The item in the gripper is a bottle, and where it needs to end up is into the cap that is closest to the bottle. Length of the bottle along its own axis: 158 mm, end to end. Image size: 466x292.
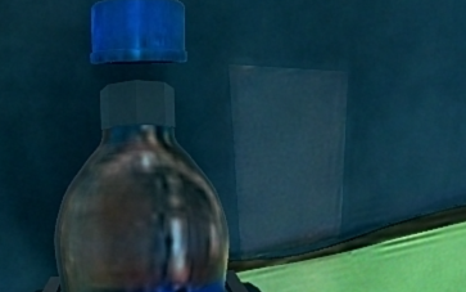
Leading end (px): [136, 89]
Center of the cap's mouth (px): [138, 62]
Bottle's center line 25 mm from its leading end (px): [139, 161]
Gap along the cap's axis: 8.9 mm
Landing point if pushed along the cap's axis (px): [136, 63]
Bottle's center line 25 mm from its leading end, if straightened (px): [138, 159]
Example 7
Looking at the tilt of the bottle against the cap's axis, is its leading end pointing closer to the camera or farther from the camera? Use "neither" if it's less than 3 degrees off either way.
Farther
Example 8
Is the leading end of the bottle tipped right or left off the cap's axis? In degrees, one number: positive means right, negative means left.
-1
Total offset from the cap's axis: 6.9 mm
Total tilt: 15 degrees
